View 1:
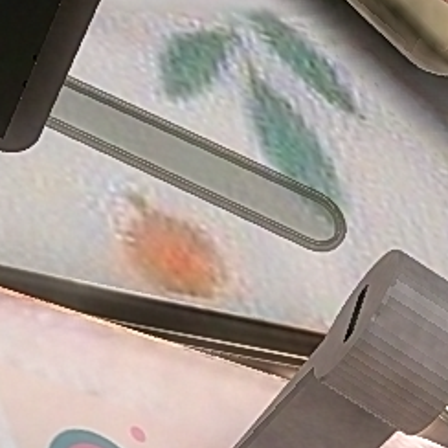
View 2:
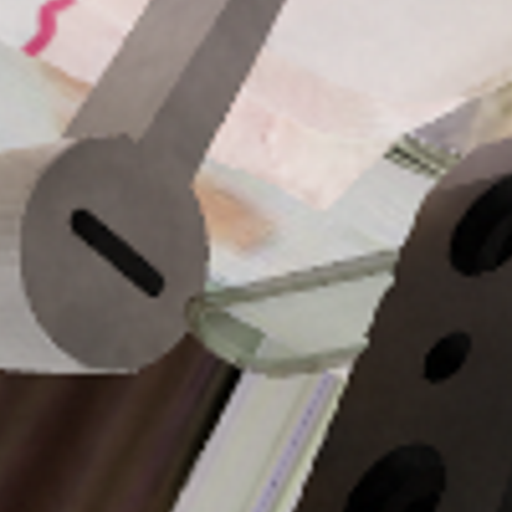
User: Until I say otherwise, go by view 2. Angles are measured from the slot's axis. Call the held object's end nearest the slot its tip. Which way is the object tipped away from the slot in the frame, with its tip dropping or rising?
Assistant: dropping

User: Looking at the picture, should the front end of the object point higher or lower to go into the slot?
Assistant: higher

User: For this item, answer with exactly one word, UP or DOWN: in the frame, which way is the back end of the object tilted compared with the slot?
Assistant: UP

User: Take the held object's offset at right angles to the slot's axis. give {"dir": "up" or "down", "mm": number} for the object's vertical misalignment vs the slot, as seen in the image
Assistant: {"dir": "down", "mm": 7.8}

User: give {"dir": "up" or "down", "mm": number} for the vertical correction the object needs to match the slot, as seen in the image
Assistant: {"dir": "up", "mm": 7.8}

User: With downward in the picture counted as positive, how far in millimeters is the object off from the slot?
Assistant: +7.8 mm

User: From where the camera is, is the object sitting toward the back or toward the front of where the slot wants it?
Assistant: back

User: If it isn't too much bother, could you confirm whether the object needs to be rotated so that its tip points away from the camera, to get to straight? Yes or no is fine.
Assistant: No

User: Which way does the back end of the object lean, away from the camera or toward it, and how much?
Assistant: Toward the camera, 2 degrees.

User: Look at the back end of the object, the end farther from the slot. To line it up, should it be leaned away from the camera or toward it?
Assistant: Away
